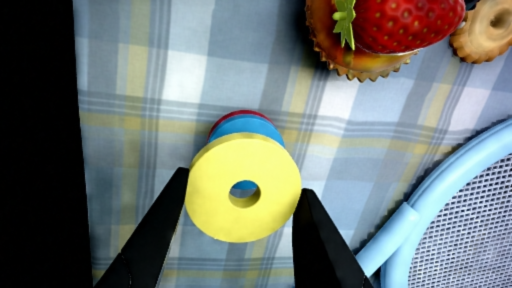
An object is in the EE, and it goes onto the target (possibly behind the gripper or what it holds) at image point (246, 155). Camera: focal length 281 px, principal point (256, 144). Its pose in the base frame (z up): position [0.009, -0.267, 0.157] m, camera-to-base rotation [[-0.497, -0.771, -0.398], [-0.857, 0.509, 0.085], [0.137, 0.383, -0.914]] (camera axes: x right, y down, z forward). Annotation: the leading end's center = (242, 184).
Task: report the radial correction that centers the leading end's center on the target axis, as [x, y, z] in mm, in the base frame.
[-10.4, -1.3, 0.0]
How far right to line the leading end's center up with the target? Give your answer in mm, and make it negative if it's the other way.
5
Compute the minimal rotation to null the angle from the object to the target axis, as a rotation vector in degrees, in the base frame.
[-2, -1, 0]
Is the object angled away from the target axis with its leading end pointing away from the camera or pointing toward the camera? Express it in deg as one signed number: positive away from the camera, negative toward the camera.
2
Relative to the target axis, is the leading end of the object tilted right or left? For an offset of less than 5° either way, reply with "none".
none
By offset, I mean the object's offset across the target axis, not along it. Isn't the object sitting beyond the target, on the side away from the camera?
No
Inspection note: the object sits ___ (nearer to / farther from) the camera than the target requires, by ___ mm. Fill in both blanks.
Nearer to, 9 mm
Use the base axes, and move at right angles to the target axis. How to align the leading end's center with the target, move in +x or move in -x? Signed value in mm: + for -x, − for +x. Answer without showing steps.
10
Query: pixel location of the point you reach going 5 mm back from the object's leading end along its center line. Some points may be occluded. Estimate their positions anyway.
(243, 191)
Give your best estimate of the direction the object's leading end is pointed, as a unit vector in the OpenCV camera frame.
[-0.17, -0.35, 0.92]
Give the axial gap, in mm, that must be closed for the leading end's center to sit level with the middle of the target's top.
44 mm
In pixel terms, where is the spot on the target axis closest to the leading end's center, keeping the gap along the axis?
(258, 201)
